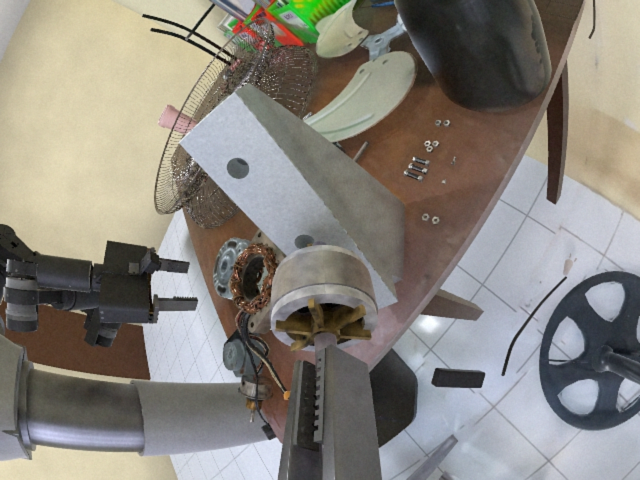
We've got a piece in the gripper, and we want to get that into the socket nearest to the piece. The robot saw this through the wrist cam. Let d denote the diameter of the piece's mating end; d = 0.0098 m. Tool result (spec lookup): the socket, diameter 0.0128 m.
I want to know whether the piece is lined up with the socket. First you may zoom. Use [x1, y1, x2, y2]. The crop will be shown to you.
[280, 200, 380, 300]
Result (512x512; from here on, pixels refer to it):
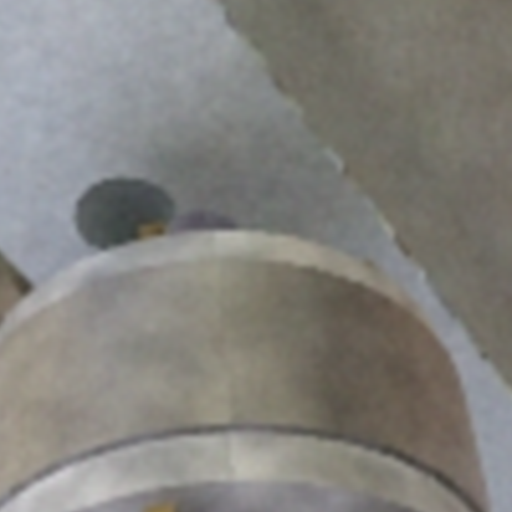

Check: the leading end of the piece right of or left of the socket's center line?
Right

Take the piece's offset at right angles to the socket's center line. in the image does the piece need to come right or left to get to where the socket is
left

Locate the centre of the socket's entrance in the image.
(125, 218)

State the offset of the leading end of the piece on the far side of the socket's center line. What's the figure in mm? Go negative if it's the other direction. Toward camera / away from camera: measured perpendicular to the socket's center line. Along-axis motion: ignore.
-3.0

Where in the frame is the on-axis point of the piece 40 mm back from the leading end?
(218, 508)

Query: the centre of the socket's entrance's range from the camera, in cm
17.9 cm

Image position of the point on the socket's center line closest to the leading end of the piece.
(123, 259)

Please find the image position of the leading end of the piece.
(201, 242)

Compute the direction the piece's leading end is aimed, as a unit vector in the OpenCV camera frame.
[-0.04, -0.64, 0.77]
